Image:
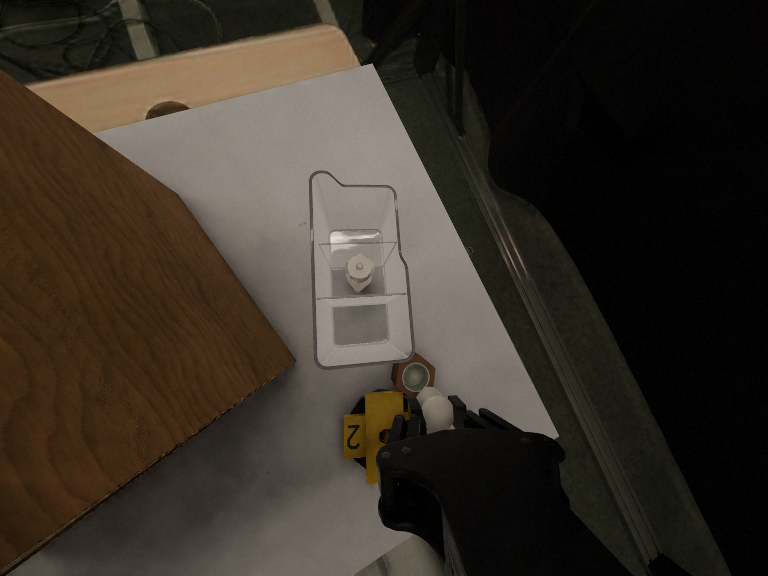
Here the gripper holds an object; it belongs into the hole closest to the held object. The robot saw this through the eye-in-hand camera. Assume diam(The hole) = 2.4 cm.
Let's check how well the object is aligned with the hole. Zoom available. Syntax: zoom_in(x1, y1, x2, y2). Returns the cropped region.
zoom_in(380, 370, 480, 470)
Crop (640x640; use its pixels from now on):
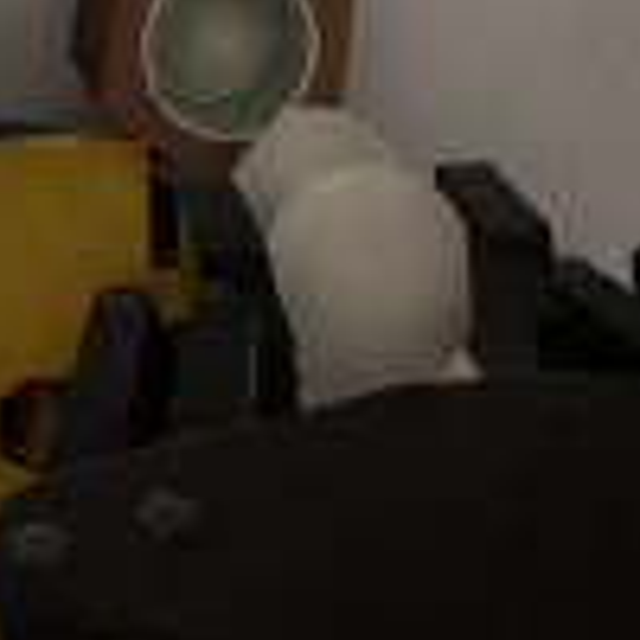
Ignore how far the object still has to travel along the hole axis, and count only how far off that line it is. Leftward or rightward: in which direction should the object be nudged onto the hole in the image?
Leftward
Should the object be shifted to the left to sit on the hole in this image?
Yes
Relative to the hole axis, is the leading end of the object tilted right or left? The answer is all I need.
Right
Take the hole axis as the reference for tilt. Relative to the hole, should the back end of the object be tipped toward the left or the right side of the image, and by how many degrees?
Toward the right side, 5 degrees
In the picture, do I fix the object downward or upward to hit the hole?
Fix it upward in the picture.
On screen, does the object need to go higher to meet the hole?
Yes
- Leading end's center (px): [316, 199]
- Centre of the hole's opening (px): [229, 46]
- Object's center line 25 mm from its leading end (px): [367, 277]
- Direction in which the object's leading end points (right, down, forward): [-0.04, 0.14, 0.99]
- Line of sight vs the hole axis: 20°
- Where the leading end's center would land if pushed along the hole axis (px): [277, 156]
